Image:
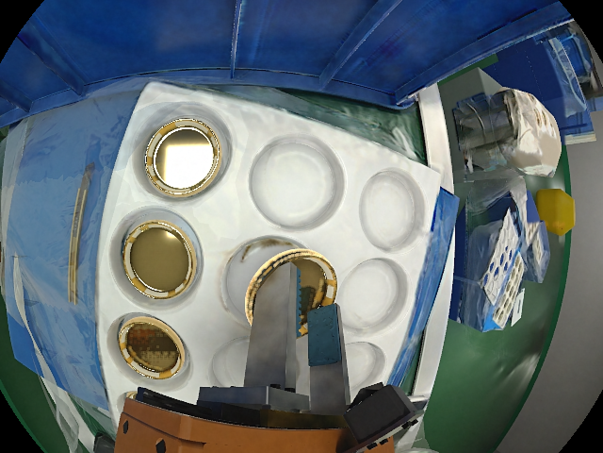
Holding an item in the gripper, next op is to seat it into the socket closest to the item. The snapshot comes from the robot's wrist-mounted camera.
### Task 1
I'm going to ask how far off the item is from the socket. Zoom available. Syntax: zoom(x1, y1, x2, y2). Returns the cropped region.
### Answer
zoom(170, 190, 370, 390)
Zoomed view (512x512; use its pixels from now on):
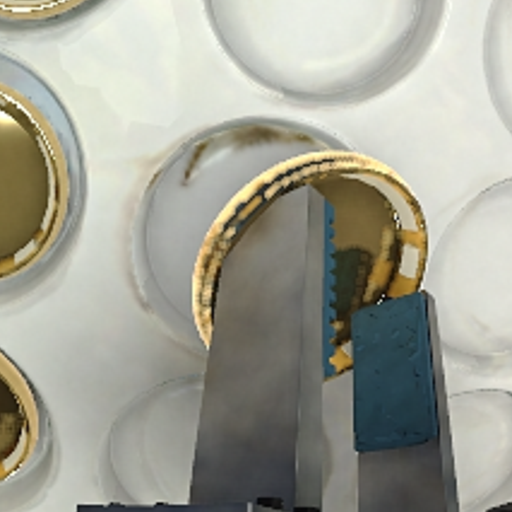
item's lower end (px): [308, 267]
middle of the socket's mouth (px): [265, 247]
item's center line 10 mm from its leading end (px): [327, 285]
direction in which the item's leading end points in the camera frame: [-0.52, -0.22, 0.82]
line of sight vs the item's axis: 41.5 deg
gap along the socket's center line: 34 mm
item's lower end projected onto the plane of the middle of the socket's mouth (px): [283, 234]
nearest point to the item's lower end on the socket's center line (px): [287, 284]

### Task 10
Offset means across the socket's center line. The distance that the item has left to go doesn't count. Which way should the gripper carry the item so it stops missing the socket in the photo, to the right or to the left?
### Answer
It should carry it to the left.

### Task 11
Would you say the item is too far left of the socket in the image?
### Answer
No

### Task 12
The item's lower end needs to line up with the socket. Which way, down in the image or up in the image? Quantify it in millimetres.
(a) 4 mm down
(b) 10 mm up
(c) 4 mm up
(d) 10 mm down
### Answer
a

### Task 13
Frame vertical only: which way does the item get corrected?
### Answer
Toward the bottom

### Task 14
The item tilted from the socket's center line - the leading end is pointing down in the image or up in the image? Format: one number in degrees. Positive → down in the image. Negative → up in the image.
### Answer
-10.7

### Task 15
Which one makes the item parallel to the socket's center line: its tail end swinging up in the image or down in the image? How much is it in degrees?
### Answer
up, 10.7 deg

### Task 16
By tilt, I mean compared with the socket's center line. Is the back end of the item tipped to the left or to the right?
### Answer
right

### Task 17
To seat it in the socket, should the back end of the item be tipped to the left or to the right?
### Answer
left
